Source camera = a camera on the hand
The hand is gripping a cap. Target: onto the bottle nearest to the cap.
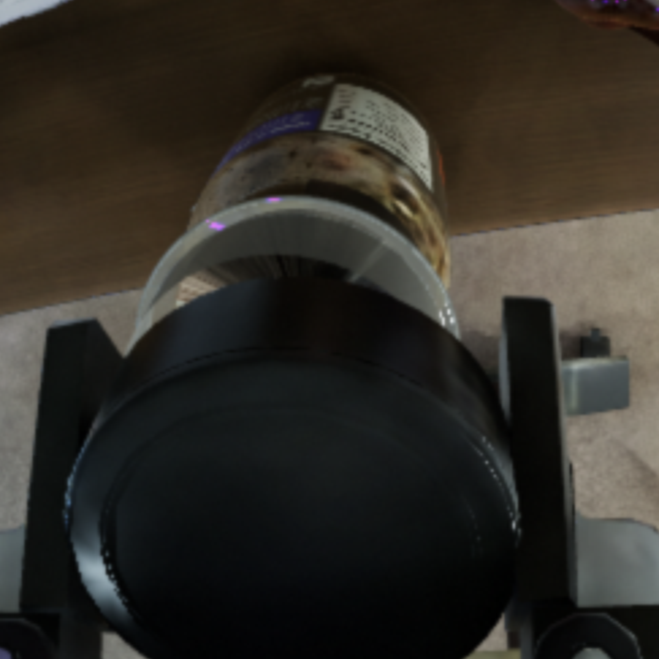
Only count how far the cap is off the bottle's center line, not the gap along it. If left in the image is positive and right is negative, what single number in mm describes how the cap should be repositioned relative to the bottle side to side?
+4.1 mm

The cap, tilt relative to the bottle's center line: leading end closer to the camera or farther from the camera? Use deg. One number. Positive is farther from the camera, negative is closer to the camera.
-4

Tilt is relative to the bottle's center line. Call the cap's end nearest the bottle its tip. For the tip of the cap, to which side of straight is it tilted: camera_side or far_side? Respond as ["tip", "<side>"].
["tip", "camera_side"]

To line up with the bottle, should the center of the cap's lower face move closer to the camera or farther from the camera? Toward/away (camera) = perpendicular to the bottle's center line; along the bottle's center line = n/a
Farther

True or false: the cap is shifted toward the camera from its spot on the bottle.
True
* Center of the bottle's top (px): (294, 358)
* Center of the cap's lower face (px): (303, 461)
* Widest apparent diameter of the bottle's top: 328 px
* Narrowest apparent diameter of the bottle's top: 291 px
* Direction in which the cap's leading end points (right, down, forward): [0.10, -0.58, 0.81]
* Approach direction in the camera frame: [0.10, -0.52, 0.85]
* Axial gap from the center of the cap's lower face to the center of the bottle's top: 34.3 mm
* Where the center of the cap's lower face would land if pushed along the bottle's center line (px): (324, 344)
